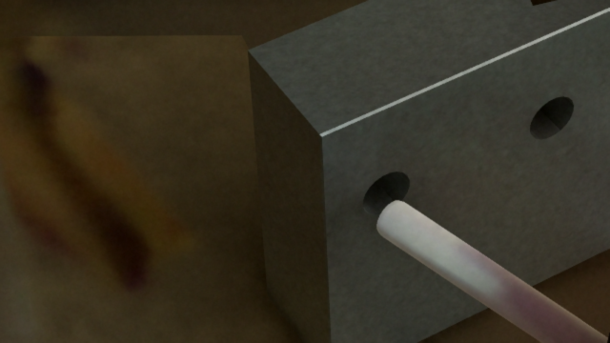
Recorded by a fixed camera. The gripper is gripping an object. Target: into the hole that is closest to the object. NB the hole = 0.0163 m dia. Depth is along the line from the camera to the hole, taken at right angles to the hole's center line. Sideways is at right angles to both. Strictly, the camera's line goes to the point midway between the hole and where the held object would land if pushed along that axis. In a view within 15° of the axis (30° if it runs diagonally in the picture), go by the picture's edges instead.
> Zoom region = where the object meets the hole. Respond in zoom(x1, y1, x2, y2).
zoom(290, 83, 550, 343)
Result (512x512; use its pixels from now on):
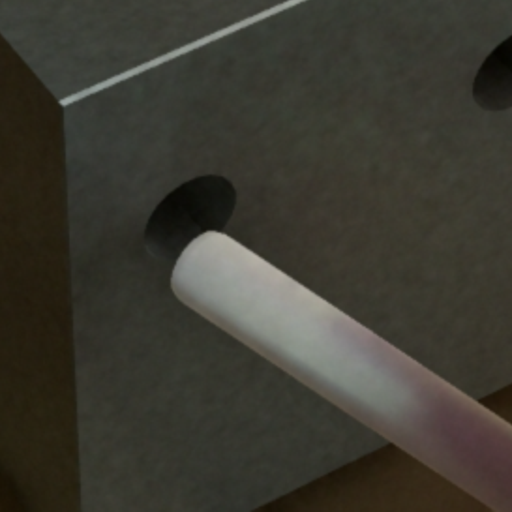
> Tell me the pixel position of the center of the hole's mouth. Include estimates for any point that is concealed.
(190,217)
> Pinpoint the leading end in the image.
(193,261)
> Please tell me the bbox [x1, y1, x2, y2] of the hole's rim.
[143, 175, 235, 259]
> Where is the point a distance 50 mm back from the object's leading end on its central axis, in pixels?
(450,432)
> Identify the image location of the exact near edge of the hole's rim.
(169,193)
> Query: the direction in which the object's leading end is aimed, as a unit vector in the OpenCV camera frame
[-0.70, -0.47, 0.54]
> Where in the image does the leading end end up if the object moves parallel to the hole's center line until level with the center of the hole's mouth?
(156,218)
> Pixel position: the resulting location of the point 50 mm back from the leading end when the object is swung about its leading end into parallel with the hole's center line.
(383,484)
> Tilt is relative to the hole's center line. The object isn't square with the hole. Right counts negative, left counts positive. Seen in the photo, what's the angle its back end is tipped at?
-14°
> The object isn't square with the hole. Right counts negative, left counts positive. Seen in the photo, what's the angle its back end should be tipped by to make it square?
14°
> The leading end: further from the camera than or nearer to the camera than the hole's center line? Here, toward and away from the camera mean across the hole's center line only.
nearer
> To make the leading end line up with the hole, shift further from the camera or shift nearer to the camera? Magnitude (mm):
further, 5.4 mm
